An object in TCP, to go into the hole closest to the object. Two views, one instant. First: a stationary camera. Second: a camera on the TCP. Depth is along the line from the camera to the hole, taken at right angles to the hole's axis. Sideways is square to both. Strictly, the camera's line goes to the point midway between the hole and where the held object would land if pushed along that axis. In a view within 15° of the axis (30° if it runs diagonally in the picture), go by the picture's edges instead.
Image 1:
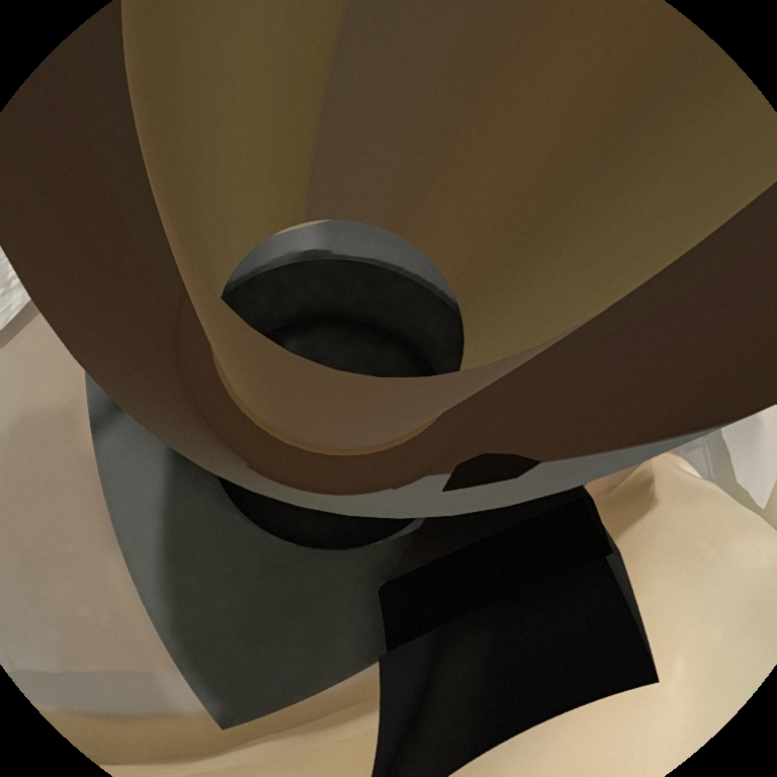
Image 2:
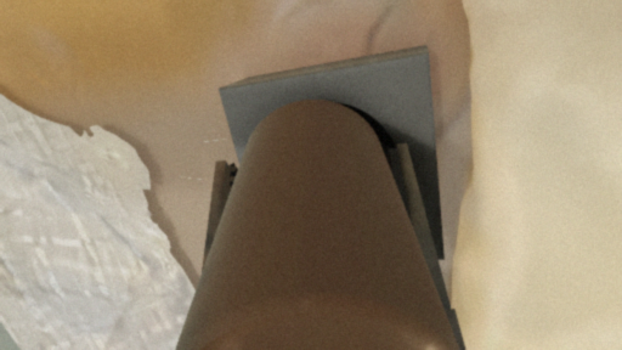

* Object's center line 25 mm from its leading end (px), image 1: [383, 208]
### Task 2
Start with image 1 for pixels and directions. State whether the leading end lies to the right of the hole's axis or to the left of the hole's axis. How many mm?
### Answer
Right, 1.0 mm
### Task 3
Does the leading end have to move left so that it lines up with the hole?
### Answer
Yes
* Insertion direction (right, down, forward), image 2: [0.26, -0.39, 0.89]
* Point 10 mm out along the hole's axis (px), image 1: [337, 334]
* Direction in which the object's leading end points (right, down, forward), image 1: [-0.26, 0.24, 0.94]
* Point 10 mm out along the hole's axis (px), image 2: [324, 179]
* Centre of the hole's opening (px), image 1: [334, 370]
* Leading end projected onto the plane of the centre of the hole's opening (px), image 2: [317, 161]
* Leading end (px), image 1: [345, 316]
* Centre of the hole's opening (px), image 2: [330, 170]
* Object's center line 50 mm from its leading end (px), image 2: [314, 236]
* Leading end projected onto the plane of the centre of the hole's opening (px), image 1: [343, 340]
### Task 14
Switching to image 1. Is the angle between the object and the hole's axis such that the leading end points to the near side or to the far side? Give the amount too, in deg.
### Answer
Far side, 13.7 degrees
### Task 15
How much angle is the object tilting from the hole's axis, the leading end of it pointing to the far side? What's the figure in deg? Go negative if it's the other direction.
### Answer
+13.7
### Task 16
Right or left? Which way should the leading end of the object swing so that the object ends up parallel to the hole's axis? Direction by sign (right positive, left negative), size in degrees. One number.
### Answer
+5.2
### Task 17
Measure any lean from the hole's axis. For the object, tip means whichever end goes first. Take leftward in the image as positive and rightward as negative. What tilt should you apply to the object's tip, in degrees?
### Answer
-5.2°
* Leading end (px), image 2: [313, 167]
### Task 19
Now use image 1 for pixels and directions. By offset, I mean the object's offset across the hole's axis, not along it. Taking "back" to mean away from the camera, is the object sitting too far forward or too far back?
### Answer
too far back
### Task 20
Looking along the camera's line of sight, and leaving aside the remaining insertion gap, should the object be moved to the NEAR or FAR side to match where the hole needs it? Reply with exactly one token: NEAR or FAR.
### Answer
NEAR
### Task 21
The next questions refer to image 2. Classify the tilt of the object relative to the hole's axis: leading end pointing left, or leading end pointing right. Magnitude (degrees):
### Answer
Left, 12.9 degrees
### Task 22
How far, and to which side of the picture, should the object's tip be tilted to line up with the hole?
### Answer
12.9° to the right
